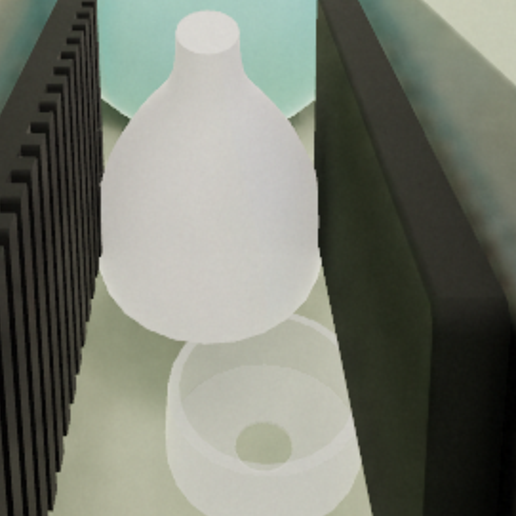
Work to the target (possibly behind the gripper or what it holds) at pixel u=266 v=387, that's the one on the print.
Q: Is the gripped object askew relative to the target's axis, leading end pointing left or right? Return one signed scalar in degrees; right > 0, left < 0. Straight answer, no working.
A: 0
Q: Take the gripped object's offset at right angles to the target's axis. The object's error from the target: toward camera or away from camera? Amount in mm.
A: Away from camera, 2 mm.
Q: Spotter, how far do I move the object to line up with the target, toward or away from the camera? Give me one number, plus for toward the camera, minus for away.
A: +2 mm
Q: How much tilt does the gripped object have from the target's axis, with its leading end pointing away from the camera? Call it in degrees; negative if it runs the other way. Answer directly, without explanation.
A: 1
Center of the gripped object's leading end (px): (209, 252)
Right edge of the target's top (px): (366, 389)
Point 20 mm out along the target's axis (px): (273, 258)
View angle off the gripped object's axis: 38°
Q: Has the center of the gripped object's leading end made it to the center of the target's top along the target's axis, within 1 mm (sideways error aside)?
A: No
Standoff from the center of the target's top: 0.018 m
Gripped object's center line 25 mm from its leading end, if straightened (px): (208, 38)
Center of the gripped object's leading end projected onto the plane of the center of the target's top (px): (210, 367)
